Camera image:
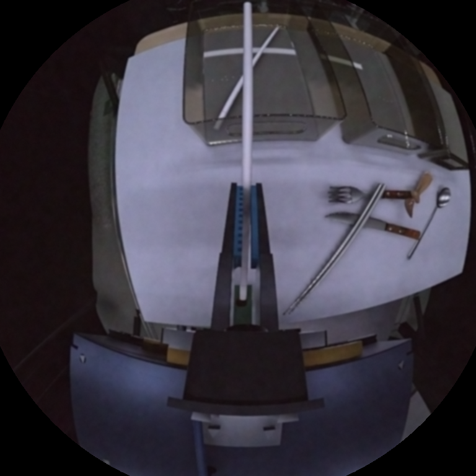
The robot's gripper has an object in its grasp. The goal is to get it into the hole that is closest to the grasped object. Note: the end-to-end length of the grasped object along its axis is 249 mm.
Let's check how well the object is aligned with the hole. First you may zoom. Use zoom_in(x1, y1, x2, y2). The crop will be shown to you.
zoom_in(210, 250, 310, 350)
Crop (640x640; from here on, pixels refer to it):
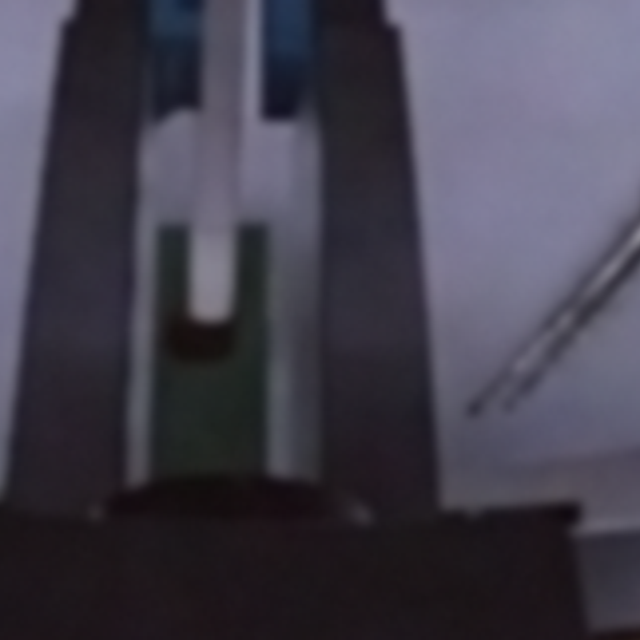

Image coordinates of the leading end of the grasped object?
[211, 306]

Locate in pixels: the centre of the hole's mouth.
[201, 332]

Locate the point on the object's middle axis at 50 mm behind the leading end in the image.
[218, 111]

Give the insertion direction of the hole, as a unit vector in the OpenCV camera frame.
[0.08, 0.81, 0.58]

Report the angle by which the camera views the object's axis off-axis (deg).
32.8 degrees

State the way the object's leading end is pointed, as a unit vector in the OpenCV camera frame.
[0.00, 0.79, 0.62]

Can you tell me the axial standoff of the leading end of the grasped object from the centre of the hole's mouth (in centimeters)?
0.16 cm

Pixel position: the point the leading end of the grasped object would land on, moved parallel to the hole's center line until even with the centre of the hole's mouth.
[211, 311]

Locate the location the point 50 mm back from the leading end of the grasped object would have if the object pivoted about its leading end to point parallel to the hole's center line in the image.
[190, 100]

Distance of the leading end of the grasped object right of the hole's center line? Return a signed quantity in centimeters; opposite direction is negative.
0.22

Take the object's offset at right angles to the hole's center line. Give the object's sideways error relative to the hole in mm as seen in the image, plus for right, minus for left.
+2.2 mm

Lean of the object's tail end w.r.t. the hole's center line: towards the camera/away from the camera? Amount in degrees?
towards, 2.9 degrees

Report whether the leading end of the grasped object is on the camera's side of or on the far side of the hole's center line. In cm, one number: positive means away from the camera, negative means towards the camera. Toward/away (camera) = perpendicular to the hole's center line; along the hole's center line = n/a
0.43

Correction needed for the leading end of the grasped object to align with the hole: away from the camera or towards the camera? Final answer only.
towards

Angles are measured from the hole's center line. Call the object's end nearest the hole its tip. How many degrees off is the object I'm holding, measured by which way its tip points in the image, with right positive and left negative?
-4.3°

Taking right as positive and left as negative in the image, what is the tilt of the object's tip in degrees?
-4.3°
